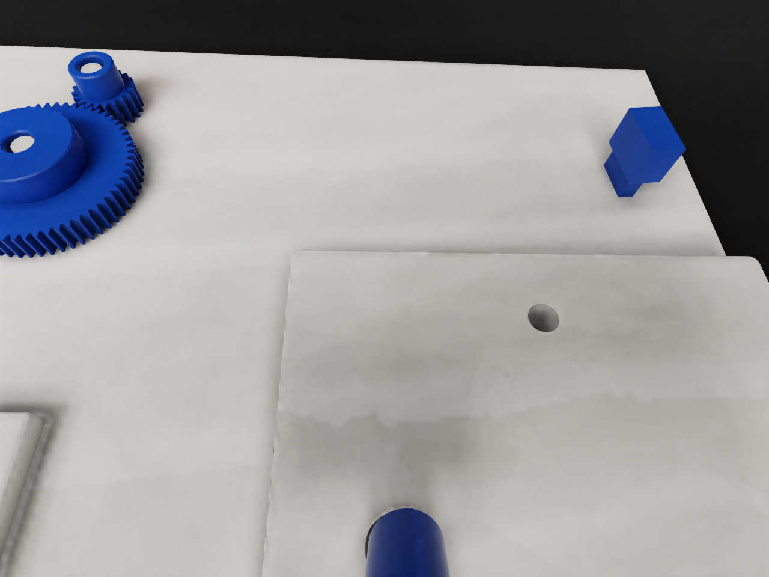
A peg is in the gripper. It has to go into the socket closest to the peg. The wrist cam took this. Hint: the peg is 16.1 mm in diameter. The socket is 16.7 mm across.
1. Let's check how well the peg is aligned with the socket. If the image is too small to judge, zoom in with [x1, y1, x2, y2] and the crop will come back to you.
[320, 427, 470, 577]
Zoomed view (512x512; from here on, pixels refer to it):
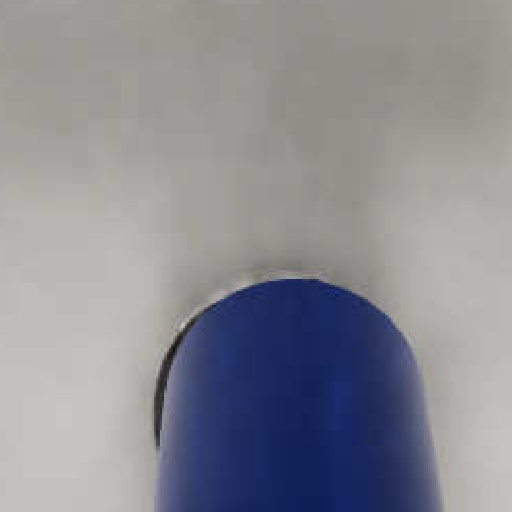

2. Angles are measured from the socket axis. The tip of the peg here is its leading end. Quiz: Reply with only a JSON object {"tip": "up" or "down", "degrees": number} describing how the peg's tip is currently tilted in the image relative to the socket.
{"tip": "up", "degrees": 31}

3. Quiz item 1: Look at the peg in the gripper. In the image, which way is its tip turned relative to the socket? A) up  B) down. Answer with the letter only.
A

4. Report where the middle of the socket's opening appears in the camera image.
(281, 411)

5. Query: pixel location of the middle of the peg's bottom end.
(295, 401)

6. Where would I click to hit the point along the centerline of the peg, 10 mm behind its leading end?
(298, 502)

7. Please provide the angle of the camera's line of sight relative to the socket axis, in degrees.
5

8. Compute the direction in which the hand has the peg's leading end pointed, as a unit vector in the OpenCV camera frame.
[0.03, -0.03, 1.00]

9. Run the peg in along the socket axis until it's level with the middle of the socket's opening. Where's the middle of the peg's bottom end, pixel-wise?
(282, 404)
